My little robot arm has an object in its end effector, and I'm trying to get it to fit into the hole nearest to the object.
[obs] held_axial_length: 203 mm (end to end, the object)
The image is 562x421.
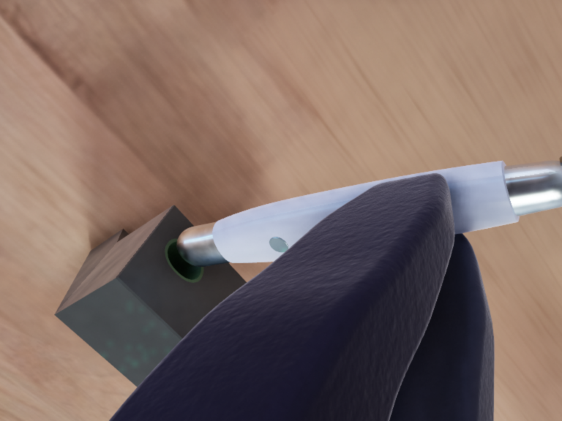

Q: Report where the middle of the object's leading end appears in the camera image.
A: [182, 249]
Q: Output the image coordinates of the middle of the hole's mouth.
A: [184, 260]
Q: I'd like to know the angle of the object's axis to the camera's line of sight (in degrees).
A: 45°
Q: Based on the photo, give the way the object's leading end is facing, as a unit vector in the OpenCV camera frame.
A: [-0.82, 0.18, 0.54]
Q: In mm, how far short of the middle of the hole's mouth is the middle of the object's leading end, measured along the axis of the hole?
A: 6 mm
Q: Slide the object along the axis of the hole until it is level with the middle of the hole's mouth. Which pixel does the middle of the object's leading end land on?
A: [169, 257]
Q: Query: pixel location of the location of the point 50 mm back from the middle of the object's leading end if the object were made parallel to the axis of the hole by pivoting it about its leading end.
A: [312, 174]
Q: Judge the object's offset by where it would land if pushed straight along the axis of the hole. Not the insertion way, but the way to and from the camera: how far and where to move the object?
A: 5 mm farther from the camera
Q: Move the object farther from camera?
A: Yes
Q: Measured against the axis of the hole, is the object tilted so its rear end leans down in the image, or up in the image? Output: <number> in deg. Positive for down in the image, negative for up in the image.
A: 14
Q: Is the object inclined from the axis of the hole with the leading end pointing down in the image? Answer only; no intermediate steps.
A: no
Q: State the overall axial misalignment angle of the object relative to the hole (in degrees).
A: 14°
